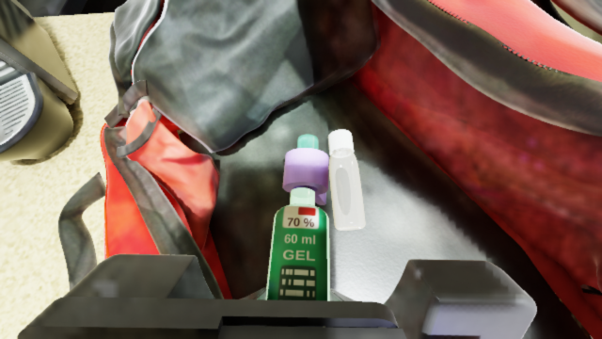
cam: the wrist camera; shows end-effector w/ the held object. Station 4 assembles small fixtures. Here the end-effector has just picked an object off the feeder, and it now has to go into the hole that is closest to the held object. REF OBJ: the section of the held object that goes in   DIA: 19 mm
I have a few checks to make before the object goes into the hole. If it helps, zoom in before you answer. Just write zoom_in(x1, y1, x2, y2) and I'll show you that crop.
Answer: zoom_in(210, 150, 360, 300)
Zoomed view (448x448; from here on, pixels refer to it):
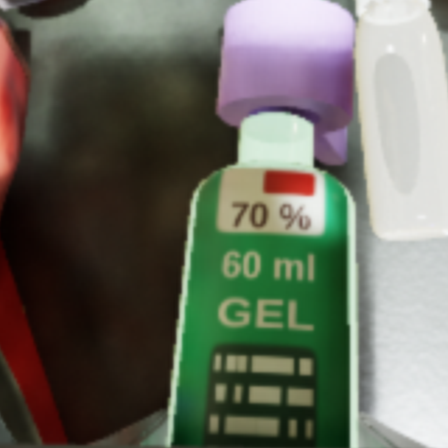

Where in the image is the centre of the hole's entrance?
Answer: [284, 117]

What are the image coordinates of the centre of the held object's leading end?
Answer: [277, 128]

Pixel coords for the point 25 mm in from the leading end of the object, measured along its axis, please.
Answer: [272, 222]

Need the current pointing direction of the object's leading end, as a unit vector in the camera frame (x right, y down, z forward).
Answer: [0.05, -0.86, 0.51]

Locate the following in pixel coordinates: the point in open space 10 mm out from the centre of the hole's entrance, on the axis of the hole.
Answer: [282, 154]

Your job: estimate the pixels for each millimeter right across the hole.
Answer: 3.7

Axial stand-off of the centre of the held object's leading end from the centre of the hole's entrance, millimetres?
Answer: 4.3 mm

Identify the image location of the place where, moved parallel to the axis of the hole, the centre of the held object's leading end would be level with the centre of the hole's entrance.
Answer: [277, 113]

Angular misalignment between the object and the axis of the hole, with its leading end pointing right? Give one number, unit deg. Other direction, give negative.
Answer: 0

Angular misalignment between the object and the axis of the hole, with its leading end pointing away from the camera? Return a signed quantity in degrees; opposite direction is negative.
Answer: 9

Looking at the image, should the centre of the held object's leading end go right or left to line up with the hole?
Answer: Right

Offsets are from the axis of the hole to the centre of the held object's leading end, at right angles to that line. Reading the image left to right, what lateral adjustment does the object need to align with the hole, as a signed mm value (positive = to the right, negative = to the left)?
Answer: +1.8 mm

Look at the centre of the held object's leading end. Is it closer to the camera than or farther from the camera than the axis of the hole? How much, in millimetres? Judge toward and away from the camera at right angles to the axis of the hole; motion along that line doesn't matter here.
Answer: Hard to tell from this view: somewhere between 7.0 mm closer and 4.0 mm farther. A closer look or another angle would help.
